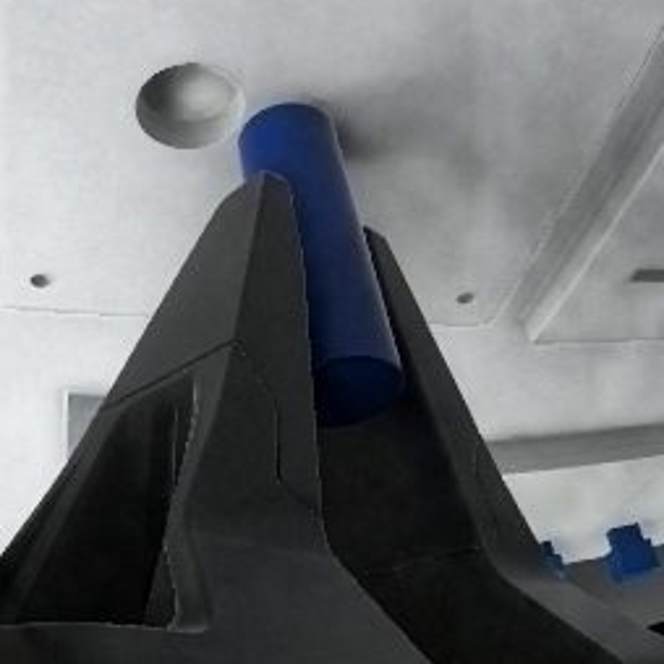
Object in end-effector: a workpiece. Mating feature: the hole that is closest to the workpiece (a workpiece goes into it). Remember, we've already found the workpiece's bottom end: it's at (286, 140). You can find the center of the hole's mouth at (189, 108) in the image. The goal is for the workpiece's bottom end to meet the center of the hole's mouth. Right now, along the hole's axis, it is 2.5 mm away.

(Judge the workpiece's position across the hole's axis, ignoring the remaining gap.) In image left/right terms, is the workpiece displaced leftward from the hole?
No
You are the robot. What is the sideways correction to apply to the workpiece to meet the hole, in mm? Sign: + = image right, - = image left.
-14.9 mm
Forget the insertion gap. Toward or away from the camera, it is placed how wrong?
Too far away from the camera
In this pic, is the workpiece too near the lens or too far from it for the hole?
Too far
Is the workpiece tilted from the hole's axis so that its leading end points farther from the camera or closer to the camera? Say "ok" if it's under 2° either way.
ok
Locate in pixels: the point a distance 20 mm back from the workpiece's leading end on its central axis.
(304, 228)
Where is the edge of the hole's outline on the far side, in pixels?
(196, 149)
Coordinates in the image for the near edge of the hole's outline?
(182, 64)
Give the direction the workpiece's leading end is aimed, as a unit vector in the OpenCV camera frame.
[-0.17, -0.66, 0.73]
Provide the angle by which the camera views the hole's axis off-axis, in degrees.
38.4
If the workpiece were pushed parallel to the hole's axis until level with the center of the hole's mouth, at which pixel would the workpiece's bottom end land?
(284, 130)
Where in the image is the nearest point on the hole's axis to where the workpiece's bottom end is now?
(190, 118)
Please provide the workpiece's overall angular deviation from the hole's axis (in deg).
1.2
